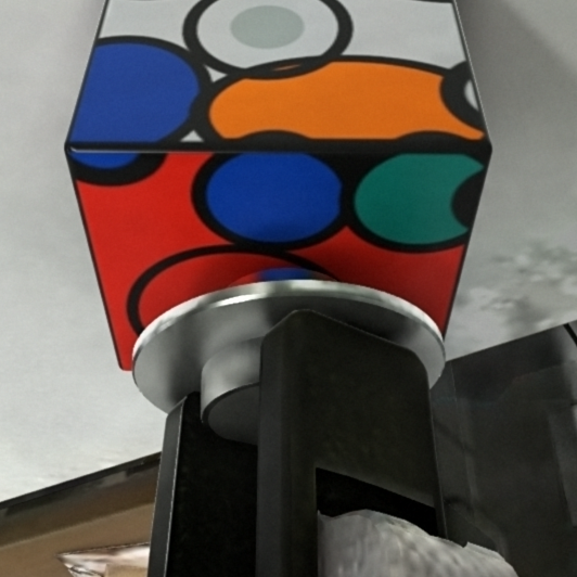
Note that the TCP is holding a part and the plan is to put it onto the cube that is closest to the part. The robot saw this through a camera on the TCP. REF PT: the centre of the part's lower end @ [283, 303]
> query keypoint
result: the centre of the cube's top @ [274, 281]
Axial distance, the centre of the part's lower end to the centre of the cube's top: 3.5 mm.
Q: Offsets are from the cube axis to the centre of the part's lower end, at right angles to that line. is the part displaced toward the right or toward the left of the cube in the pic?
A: toward the right

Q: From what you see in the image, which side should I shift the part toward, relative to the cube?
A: The left

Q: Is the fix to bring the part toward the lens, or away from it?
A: Toward the lens, 1 mm.

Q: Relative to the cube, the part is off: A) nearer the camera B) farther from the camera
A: B

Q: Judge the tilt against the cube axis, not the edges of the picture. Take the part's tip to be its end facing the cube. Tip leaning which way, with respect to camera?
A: Toward the camera.

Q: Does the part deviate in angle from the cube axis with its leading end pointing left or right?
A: left

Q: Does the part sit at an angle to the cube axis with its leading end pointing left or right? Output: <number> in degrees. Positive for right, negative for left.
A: -4

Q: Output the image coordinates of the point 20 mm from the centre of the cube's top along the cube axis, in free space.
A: [273, 399]

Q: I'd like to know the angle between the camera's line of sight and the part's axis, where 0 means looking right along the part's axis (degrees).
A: 59 degrees

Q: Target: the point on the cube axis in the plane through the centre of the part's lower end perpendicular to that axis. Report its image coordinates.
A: [274, 299]

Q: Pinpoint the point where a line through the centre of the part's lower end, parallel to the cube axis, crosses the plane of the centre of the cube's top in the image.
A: [283, 284]

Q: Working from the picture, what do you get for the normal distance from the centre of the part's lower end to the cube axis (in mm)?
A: 2 mm
